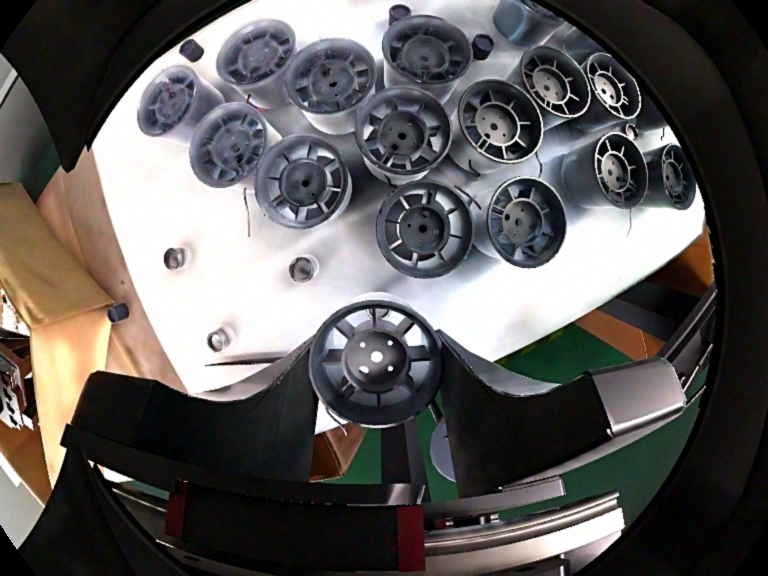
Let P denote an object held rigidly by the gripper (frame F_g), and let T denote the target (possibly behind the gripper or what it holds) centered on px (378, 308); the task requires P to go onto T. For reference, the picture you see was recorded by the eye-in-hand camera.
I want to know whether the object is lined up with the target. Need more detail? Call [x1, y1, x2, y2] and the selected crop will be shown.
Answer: [310, 250, 470, 410]
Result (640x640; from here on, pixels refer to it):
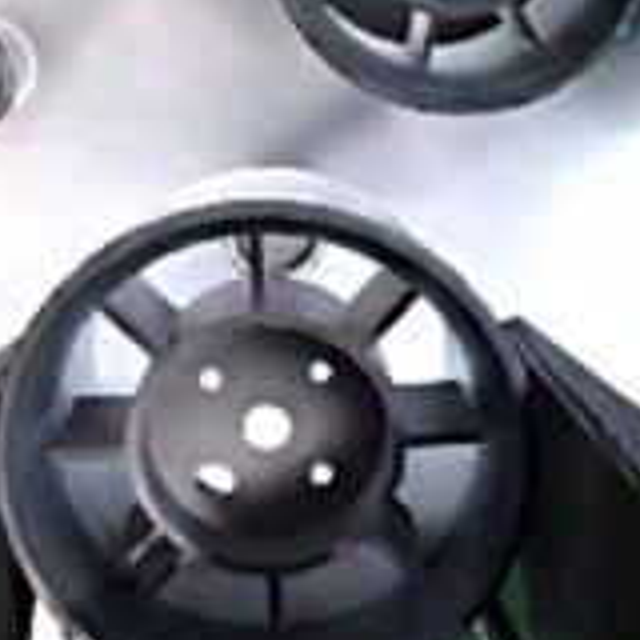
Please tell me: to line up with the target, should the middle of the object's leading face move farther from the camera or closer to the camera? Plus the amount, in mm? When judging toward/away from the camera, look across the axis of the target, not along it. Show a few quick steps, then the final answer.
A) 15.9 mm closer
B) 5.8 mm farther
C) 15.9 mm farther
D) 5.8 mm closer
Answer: Leading end at (269, 352), target at (275, 235)
Gap along the axis ≈ 41.3 mm
Pushed straight on, it lands at (271, 267)
Its miss has a component of 32.2 px farther from the camera
Scale that way ≈ 5.6 px/mm
Offset = 32.2 / 5.6 = 5.8 mm
So: D
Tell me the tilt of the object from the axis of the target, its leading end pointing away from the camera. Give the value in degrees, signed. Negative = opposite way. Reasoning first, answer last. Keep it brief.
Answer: If it were straight, the object would be seen about 21° from end-on
It's seen about 15° from end-on
Its rear end leans 21 - 15 = 6° closer to the camera, so its leading end points farther from the camera
So: 6
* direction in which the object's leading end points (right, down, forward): [-0.01, -0.09, 1.00]
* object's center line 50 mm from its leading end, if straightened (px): (265, 522)
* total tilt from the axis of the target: 6 deg
